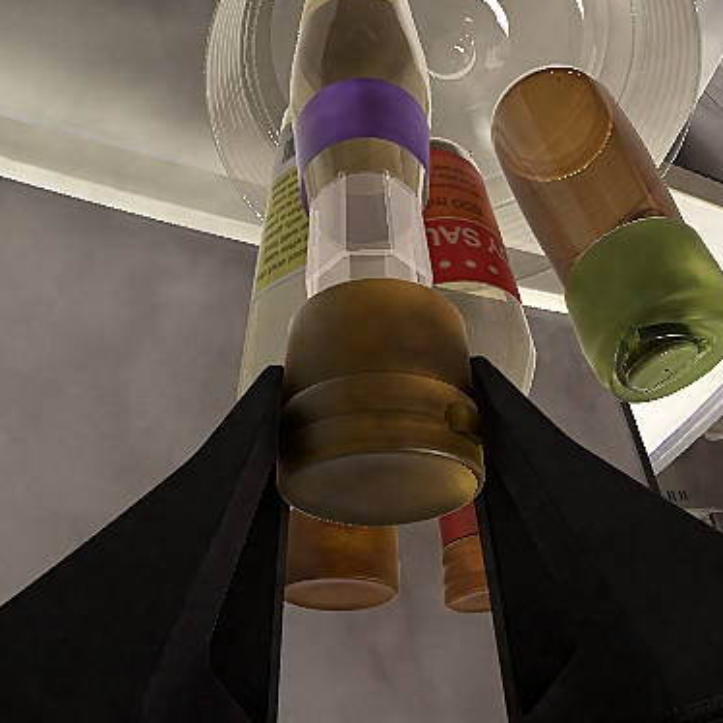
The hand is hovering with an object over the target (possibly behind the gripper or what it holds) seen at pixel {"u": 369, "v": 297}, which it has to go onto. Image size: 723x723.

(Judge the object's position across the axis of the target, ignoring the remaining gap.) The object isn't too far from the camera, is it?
No, it isn't.
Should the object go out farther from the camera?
Yes
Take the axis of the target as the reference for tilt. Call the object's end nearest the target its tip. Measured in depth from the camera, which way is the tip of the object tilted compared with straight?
Toward the camera
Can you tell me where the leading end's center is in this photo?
x=376, y=335
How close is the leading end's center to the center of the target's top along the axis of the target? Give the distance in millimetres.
14.9 mm
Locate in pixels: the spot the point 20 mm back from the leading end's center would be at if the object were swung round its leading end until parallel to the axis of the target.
x=381, y=421
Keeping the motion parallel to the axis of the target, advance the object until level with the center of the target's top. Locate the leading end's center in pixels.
x=373, y=282
